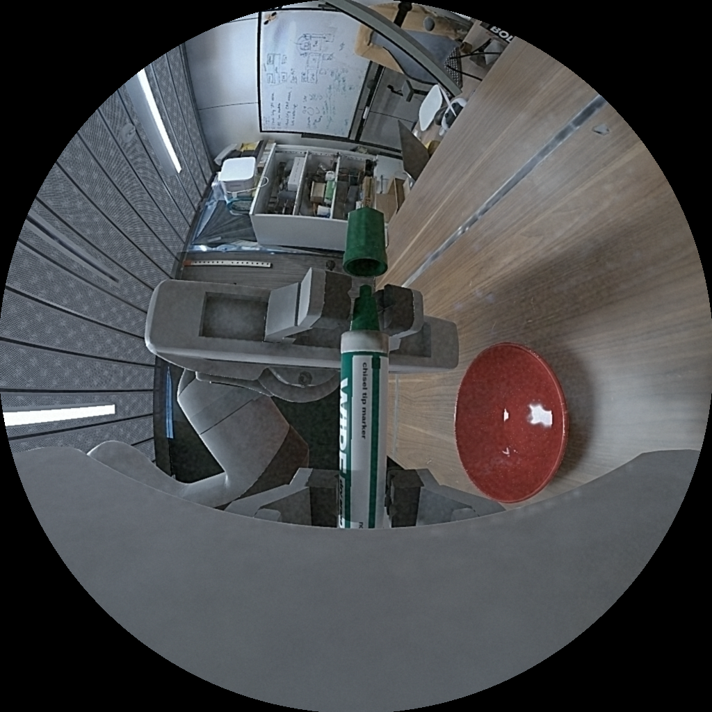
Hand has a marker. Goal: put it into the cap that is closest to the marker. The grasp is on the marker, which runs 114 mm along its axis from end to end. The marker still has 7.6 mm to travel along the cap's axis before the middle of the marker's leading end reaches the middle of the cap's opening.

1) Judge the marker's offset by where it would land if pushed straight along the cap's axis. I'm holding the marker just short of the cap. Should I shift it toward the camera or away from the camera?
I should shift it away from the camera.

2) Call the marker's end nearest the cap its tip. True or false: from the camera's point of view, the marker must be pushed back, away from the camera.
True

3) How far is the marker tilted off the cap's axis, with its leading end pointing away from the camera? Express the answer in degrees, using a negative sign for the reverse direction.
-1

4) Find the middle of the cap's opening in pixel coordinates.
(365, 267)

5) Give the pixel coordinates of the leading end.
(365, 282)

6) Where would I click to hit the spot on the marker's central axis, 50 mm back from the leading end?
(363, 420)

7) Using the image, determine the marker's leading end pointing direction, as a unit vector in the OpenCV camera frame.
[0.02, -0.99, 0.12]

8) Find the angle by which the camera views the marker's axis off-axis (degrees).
66 degrees

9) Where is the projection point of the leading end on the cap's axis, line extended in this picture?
(365, 285)
